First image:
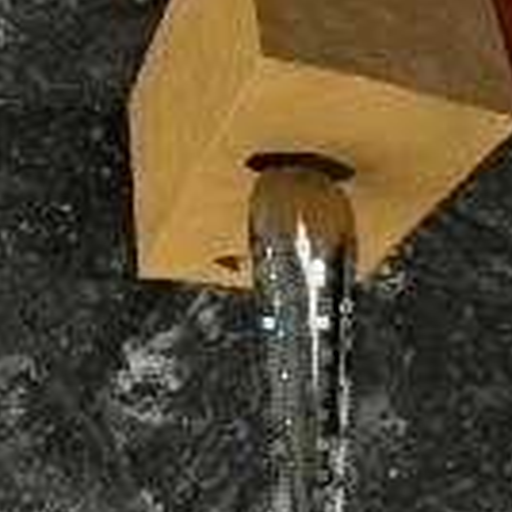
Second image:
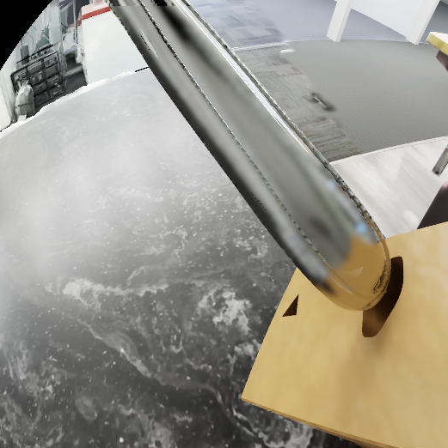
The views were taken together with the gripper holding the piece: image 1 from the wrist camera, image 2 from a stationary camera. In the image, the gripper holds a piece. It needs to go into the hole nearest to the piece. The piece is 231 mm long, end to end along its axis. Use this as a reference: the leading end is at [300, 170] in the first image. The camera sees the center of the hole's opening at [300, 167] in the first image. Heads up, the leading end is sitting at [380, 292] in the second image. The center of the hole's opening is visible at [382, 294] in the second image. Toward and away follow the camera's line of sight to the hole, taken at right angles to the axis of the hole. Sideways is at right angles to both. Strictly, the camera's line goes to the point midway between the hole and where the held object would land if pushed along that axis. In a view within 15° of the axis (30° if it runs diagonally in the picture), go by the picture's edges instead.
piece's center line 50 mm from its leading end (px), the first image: [307, 364]
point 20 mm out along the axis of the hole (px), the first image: [310, 246]
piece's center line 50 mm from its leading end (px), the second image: [236, 116]
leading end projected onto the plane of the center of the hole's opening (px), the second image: [382, 294]
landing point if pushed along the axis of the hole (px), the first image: [300, 167]
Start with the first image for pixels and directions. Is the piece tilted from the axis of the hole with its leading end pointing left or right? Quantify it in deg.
right, 3 deg
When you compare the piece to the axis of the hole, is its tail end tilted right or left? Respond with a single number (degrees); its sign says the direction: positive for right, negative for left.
-3
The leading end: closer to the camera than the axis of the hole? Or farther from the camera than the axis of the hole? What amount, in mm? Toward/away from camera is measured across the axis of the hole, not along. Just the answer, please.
0.0 mm
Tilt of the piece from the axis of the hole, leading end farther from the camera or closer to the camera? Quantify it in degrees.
farther, 9 deg
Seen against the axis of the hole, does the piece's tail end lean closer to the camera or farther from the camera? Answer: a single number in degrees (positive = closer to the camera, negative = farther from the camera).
+9
